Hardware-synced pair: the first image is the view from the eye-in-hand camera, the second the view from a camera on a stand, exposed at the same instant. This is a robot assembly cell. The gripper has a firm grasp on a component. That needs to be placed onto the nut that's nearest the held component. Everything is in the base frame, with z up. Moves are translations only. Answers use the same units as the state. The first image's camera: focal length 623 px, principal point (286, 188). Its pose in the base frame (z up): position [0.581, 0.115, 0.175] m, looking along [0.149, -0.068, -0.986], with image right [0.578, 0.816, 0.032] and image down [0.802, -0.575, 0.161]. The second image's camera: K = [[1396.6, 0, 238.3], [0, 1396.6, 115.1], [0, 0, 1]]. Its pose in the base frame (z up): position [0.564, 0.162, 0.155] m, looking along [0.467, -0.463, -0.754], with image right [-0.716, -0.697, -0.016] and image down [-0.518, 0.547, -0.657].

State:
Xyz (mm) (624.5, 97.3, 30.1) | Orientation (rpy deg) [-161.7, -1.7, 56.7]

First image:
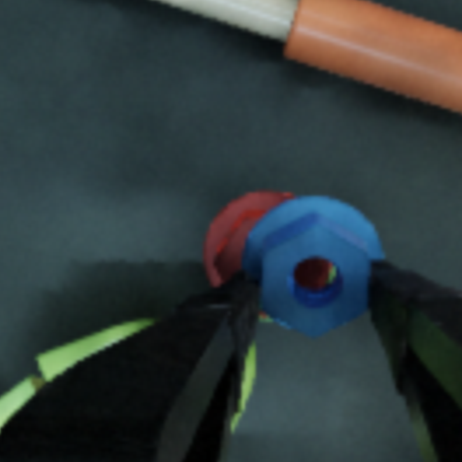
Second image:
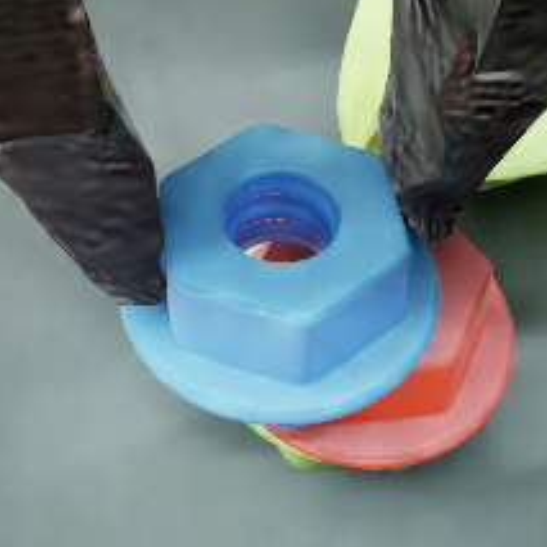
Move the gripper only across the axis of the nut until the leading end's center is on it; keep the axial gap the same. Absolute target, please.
(619.3, 87.7, 30.1)
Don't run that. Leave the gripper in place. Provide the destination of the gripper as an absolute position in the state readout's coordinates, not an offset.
(624.5, 97.3, 30.1)
